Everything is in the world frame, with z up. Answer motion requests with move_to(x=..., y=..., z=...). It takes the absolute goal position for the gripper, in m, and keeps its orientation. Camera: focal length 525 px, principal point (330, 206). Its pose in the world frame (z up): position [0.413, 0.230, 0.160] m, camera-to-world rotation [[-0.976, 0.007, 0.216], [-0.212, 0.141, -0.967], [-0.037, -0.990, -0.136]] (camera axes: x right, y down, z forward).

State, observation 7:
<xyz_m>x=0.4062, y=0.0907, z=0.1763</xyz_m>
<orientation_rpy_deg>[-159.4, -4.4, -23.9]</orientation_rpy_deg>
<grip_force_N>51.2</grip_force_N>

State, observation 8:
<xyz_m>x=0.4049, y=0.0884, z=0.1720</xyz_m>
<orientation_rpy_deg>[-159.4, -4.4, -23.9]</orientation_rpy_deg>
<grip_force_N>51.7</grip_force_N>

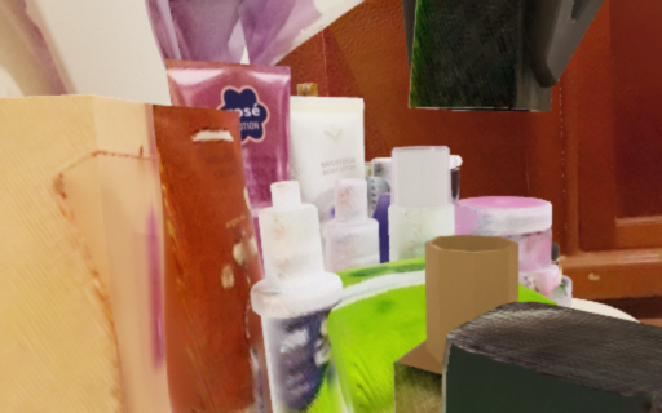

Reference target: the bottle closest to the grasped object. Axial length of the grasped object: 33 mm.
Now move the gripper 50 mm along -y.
move_to(x=0.4049, y=0.0384, z=0.1720)
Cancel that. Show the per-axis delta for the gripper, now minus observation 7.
x=-0.0013, y=-0.0023, z=-0.0043
